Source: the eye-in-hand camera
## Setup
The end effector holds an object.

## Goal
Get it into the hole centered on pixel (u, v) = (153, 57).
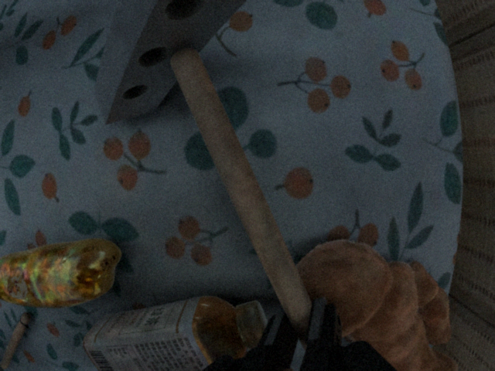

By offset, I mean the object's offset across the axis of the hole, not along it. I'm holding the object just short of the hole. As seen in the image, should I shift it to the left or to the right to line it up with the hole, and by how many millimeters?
To the left, 15 mm

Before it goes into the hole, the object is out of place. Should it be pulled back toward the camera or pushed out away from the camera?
Pulled back
